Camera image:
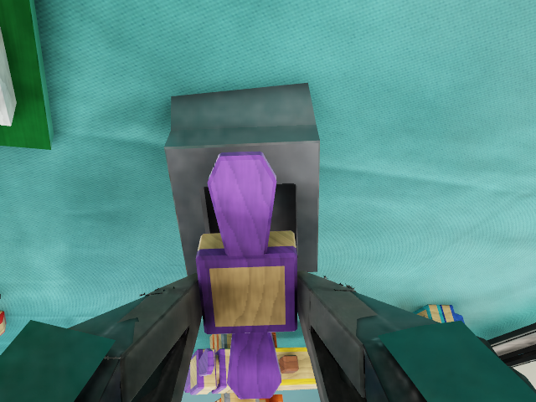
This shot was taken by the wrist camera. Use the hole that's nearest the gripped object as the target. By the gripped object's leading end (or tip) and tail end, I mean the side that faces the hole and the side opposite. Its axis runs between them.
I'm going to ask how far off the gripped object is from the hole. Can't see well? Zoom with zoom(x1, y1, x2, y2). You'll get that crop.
zoom(140, 140, 350, 350)
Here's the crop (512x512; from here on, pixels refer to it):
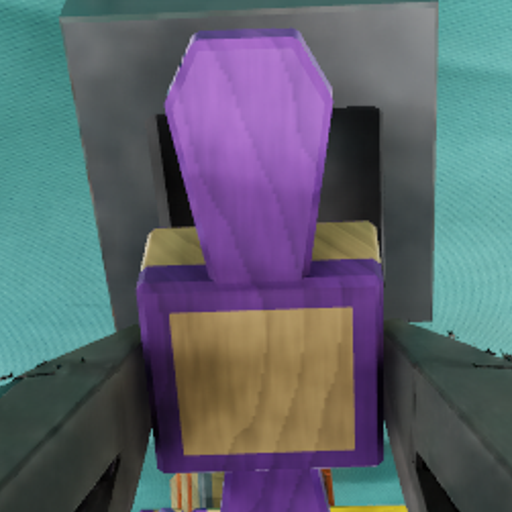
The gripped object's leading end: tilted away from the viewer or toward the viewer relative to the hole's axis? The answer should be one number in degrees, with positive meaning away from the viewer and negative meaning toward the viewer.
6.1
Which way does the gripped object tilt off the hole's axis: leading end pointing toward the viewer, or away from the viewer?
Away
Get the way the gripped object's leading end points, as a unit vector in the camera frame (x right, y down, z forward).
[-0.02, -0.44, 0.90]
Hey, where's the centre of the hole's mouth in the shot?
[270, 207]
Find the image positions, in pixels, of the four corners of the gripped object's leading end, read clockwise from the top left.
[148, 224], [375, 216], [377, 398], [168, 405]
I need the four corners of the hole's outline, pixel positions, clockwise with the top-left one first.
[144, 115], [382, 105], [384, 291], [170, 299]
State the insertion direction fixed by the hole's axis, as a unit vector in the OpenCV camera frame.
[-0.01, -0.54, 0.84]
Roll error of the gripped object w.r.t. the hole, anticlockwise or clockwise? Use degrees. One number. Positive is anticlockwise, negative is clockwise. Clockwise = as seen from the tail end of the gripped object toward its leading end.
-0.7
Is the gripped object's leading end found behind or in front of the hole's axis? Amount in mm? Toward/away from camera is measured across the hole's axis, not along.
6.1 mm behind
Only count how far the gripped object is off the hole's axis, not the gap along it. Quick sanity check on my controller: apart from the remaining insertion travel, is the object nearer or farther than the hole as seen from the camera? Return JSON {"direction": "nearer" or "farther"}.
{"direction": "farther"}
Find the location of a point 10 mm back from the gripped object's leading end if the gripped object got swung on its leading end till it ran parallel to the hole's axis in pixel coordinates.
[265, 363]
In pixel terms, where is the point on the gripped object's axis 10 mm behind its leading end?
[266, 357]
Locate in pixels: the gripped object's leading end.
[267, 315]
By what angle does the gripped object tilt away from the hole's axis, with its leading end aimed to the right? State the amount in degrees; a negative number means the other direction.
-0.2
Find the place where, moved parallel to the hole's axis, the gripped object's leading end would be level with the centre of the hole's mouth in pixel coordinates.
[270, 239]
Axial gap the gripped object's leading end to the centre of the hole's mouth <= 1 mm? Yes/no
No
